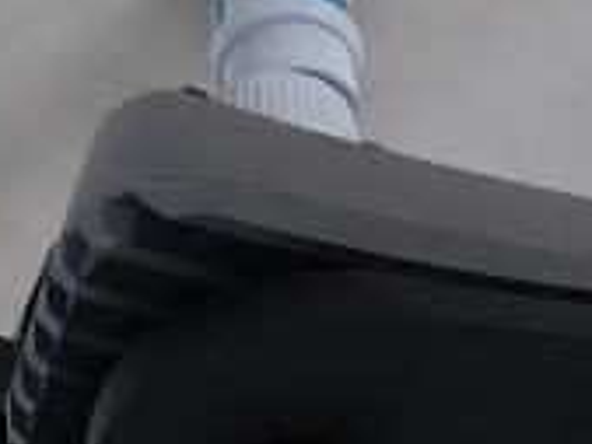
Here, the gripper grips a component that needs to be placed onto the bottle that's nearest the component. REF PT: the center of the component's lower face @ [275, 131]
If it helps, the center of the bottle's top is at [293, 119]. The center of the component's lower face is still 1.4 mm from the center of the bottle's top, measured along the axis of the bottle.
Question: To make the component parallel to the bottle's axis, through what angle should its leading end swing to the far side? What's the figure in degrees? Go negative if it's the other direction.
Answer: -3
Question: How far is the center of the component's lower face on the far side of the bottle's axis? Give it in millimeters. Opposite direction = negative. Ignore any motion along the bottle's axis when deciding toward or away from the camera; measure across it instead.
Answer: 2.0
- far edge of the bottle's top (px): [297, 165]
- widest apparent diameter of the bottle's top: 137 px
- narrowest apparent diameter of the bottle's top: 98 px
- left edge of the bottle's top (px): [225, 125]
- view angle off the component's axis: 41°
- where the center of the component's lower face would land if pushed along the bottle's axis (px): [275, 127]
